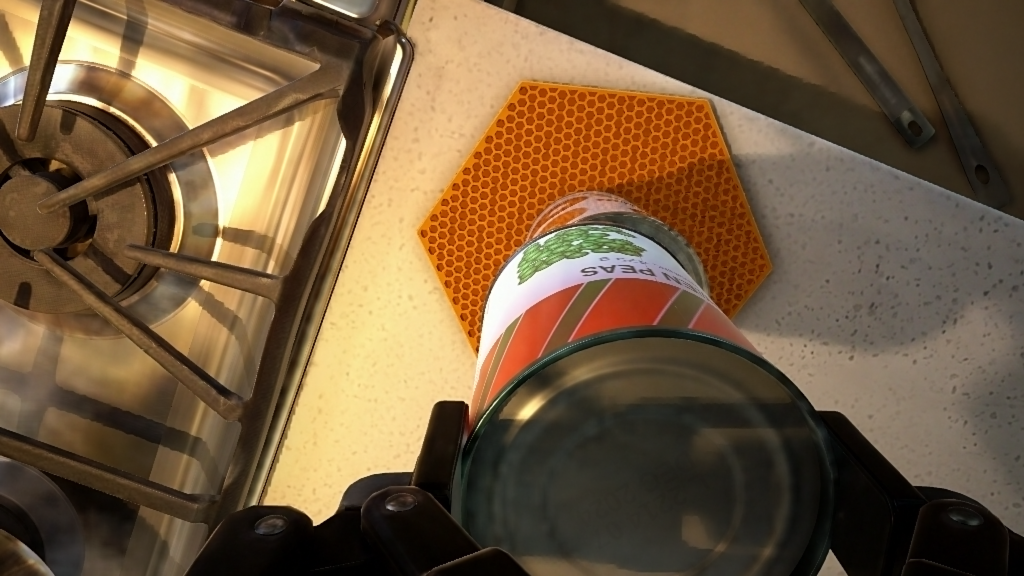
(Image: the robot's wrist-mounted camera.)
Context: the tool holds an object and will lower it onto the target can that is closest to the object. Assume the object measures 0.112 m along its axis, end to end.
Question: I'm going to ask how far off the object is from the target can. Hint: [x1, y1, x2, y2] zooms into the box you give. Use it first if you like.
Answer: [290, 100, 740, 550]
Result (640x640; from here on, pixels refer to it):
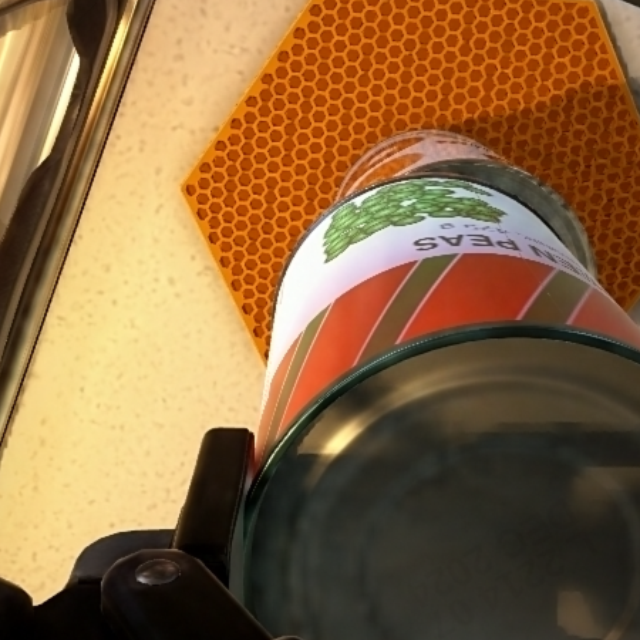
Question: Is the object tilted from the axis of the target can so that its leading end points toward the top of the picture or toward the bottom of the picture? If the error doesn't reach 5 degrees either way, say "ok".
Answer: ok
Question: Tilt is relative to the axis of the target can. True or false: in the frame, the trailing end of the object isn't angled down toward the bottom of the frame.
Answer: False
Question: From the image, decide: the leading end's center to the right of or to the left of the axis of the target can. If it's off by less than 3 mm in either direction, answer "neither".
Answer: left
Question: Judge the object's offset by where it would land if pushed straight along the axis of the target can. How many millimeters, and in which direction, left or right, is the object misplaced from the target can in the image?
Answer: 13.2 mm, left
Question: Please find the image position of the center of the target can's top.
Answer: [463, 292]
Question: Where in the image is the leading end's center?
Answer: [427, 326]
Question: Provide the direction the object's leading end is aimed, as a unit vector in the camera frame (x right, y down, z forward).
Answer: [0.01, -0.26, 0.96]
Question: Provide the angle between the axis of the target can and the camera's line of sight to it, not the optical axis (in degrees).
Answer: 14.9
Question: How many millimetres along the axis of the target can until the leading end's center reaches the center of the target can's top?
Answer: Hard to tell when looking along the axis: about 32 to 62 mm. A side view would help.
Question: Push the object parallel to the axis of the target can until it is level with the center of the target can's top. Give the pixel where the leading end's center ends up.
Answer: [415, 291]
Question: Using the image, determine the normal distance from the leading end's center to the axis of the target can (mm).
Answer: 13.2
